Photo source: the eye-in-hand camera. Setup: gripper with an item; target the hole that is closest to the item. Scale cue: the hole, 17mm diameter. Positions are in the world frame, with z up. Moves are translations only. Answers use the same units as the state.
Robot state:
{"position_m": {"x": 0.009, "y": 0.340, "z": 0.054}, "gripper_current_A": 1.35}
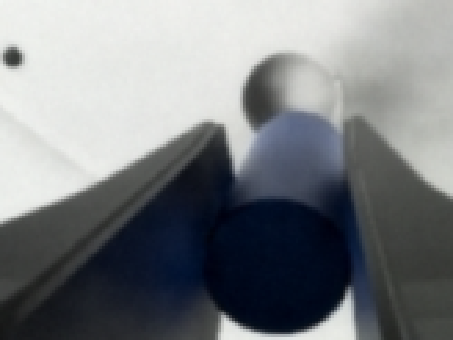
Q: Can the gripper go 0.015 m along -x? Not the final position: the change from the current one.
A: {"x": -0.015, "y": 0.000, "z": 0.000}
